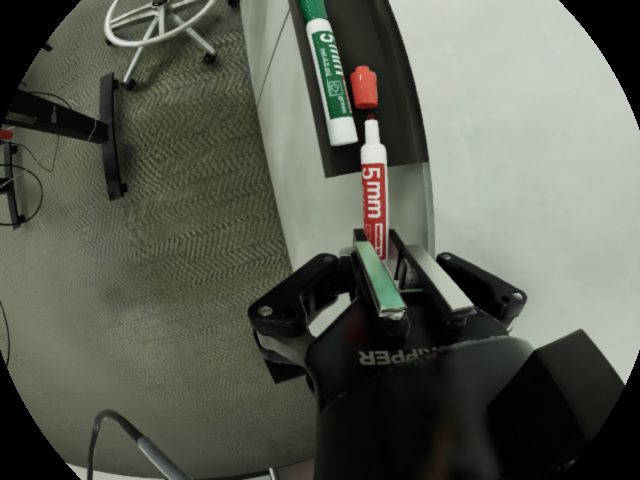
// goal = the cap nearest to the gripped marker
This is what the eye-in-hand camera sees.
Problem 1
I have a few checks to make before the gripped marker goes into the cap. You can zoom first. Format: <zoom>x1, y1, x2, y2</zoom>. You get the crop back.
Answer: <zoom>330, 70, 430, 170</zoom>
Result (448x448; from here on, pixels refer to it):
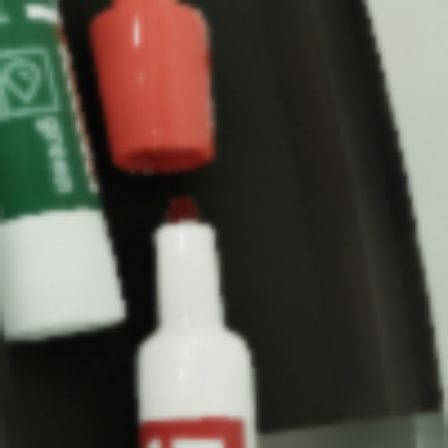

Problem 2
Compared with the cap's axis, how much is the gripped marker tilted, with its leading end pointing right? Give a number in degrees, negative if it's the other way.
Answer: 0

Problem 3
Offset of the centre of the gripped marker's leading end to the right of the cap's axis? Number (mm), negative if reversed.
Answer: +2.2

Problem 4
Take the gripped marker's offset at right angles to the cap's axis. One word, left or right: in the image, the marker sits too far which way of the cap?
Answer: right

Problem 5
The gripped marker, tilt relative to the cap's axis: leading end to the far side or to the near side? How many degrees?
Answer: 2° to the far side

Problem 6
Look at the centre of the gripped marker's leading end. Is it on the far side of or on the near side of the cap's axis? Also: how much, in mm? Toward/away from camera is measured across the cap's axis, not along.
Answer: Unclear from this view: probably between 9.0 mm to the near side and 3.0 mm to the far side. A closer look or another angle would help.
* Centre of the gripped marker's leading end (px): (181, 198)
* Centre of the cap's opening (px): (163, 160)
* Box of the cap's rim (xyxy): [119, 148, 207, 171]
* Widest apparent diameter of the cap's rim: 88 px
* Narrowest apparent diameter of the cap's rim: 22 px
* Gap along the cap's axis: 6.8 mm
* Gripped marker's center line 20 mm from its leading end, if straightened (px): (192, 324)
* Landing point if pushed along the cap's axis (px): (177, 156)
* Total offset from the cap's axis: 2.8 mm
